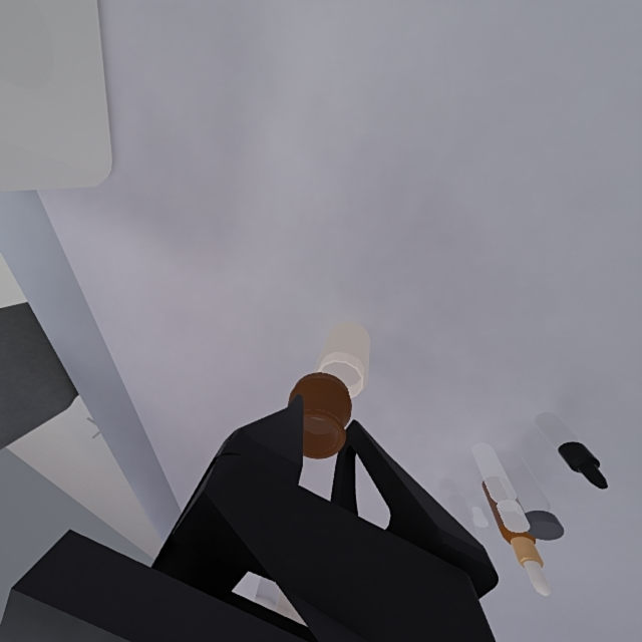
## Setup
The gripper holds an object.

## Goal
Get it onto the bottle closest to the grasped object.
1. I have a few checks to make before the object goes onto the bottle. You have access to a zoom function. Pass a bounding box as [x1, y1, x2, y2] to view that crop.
[260, 330, 400, 470]
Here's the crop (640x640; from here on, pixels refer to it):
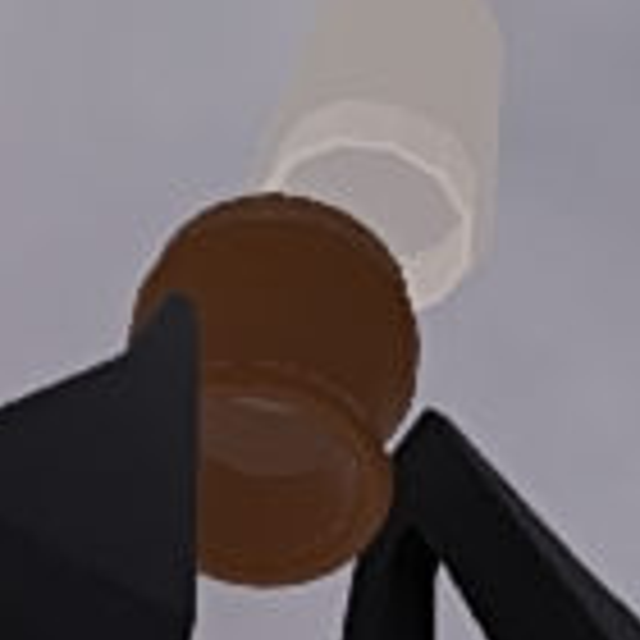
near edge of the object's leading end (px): (306, 197)
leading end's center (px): (279, 306)
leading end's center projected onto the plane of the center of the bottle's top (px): (303, 231)
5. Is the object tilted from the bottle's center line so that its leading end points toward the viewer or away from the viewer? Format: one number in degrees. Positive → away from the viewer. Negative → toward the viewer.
5
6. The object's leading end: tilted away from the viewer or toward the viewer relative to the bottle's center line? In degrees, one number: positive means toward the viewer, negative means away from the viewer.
-5
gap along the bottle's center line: 18.1 mm
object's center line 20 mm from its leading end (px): (264, 404)
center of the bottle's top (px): (363, 230)
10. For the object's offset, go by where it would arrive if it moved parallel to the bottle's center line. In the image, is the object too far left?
Yes
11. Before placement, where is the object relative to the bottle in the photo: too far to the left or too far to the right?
It's too far to the left.
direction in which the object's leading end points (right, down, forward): [0.10, -0.33, 0.94]
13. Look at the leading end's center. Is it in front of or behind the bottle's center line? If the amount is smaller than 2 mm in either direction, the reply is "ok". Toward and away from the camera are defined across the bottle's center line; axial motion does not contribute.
behind
